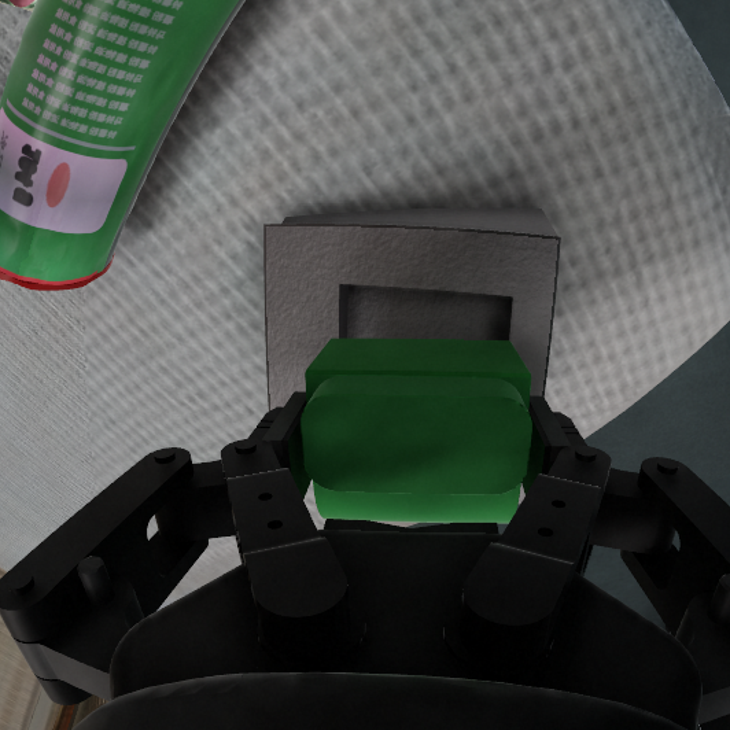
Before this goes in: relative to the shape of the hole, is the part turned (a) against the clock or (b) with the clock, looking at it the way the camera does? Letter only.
a
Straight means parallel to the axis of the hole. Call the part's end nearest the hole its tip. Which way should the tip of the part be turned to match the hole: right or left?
Right
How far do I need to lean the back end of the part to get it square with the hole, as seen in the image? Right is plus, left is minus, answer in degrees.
-10°
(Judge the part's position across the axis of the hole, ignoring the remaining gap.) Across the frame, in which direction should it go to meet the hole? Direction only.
left
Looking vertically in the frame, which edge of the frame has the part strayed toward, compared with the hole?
The bottom edge
